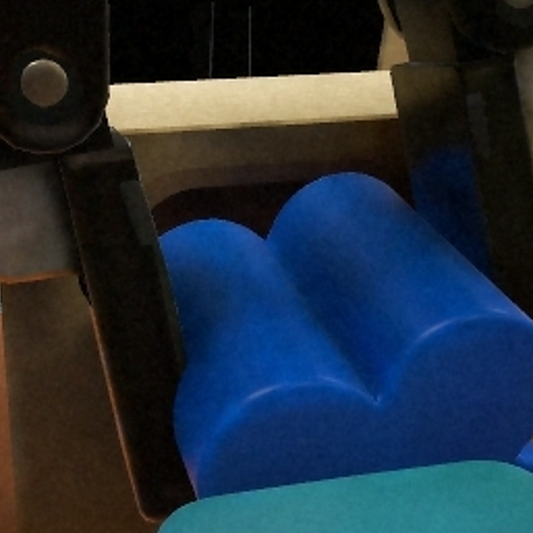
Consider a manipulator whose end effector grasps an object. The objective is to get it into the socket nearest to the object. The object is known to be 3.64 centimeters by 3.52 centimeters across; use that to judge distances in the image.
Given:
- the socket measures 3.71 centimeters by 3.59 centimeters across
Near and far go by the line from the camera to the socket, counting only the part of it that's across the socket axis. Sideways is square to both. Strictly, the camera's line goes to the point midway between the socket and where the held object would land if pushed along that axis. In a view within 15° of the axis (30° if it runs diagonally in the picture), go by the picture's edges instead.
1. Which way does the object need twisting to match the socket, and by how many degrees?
Clockwise, 14°
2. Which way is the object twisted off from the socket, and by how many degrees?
Counterclockwise, 14°
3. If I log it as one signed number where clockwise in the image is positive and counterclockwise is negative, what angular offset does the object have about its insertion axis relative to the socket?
-14°
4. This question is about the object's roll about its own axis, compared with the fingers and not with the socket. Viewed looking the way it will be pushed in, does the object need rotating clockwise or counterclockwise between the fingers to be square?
clockwise
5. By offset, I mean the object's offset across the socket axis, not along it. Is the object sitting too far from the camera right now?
No
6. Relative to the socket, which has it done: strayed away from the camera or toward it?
toward
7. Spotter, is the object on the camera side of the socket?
Yes
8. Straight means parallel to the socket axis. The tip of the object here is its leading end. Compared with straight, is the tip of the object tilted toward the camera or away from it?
The tip is tilted 10° toward the camera.
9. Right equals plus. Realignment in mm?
-1.0 mm
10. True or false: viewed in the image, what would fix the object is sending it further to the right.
False
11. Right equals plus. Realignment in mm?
-1.0 mm
